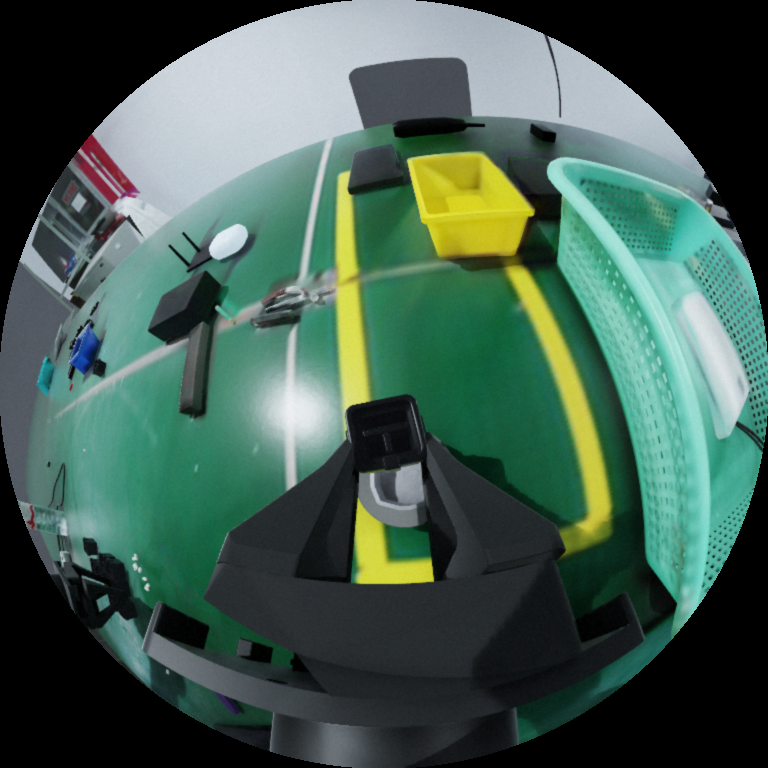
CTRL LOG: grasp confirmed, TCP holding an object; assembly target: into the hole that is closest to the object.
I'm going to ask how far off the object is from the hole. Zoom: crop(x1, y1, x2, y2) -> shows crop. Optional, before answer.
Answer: crop(340, 360, 500, 520)
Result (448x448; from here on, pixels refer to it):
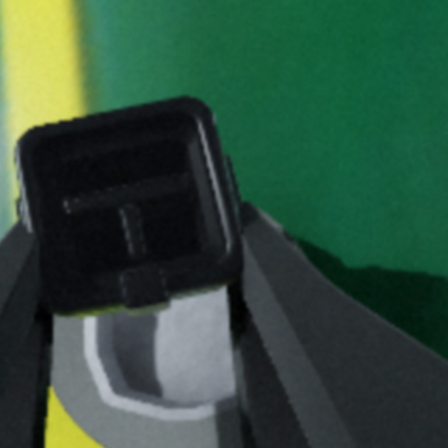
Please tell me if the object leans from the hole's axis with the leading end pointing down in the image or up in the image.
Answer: Down
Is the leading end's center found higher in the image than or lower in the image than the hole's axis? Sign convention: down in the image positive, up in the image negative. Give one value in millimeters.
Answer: -16.4
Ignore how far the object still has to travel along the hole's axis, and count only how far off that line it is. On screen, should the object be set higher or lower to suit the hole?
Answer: lower
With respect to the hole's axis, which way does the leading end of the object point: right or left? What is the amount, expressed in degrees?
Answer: Left, 8°
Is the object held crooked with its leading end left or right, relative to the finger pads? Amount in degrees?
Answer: Right, 3°
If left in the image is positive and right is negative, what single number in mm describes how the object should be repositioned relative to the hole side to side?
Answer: -3.0 mm
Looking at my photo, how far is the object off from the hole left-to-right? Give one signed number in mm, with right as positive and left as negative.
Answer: -3.0 mm
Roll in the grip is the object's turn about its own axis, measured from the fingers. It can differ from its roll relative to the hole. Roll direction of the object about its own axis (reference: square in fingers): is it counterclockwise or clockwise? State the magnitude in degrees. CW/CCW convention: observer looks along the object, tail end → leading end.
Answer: Counterclockwise, 10°
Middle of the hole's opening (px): (178, 328)
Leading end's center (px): (135, 232)
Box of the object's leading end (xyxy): [44, 145, 230, 321]
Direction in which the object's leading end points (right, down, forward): [0.06, 0.40, 0.91]
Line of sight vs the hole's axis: 7°
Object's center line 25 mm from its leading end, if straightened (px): (102, 208)
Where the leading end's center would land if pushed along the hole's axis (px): (163, 252)
